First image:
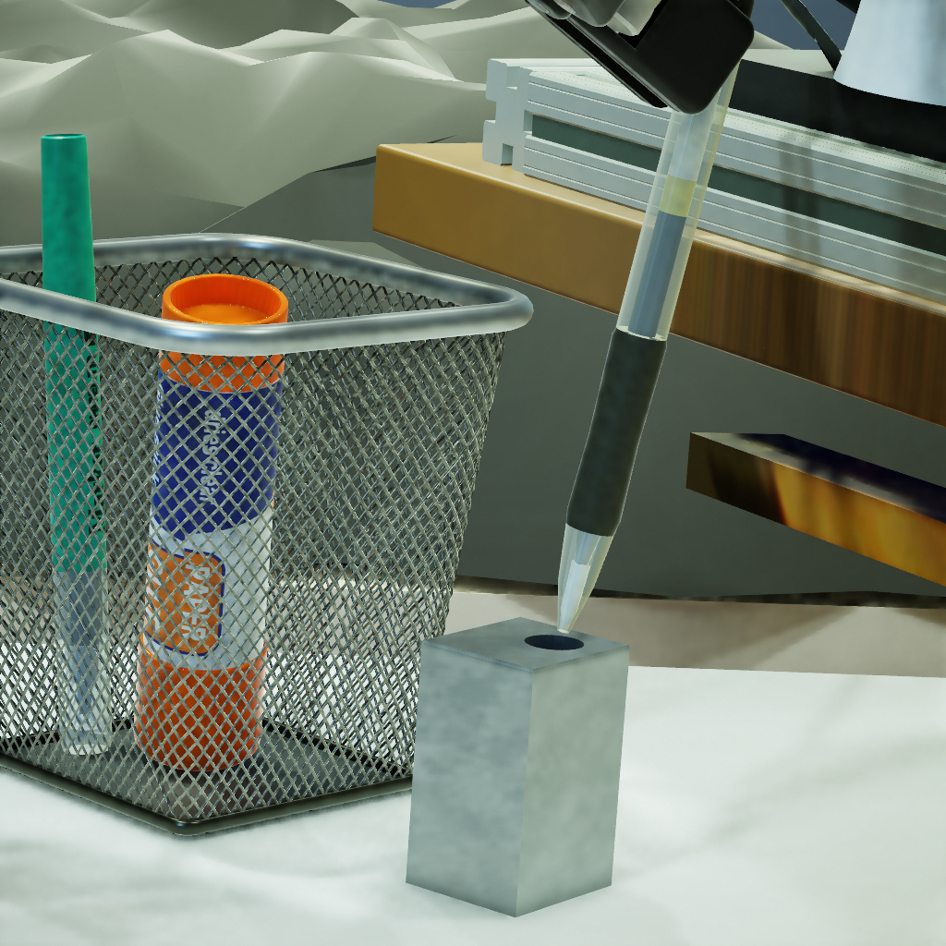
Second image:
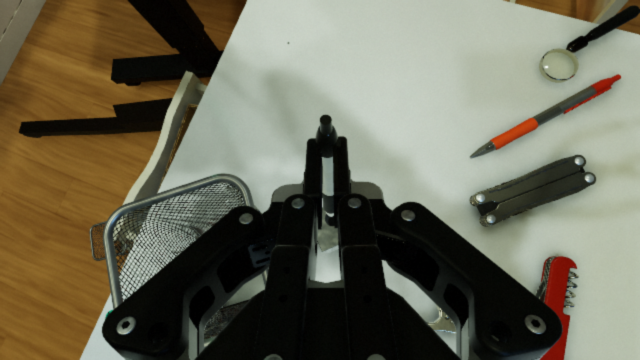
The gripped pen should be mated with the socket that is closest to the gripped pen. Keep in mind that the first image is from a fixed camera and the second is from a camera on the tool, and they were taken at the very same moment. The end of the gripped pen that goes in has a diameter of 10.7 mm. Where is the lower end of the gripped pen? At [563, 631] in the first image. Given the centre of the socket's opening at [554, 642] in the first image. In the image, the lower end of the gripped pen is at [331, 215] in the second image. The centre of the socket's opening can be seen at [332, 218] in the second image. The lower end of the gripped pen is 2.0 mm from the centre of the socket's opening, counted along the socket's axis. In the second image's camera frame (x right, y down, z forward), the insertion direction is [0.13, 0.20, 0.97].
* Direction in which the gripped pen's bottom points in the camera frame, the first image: [-0.24, 0.95, 0.20]
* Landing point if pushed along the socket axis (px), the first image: [562, 640]
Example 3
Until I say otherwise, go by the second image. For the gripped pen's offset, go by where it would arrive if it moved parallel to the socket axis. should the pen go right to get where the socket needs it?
yes
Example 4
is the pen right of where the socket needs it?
no
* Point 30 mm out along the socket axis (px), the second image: [328, 213]
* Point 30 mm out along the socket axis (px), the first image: [565, 493]
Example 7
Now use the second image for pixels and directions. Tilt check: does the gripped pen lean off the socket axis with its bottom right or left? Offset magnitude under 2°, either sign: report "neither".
Left
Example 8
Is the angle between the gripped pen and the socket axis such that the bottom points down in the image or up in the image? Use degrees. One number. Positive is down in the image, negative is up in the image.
9.0
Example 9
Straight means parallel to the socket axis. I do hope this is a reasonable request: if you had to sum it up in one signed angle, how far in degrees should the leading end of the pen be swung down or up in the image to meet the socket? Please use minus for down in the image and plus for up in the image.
+9.0°
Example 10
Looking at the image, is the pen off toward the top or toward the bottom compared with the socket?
It's off toward the top of the image.
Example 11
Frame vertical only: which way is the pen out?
Toward the top
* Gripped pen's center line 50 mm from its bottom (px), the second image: [330, 194]
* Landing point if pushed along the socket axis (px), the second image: [331, 215]
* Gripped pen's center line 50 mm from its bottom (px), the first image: [626, 389]
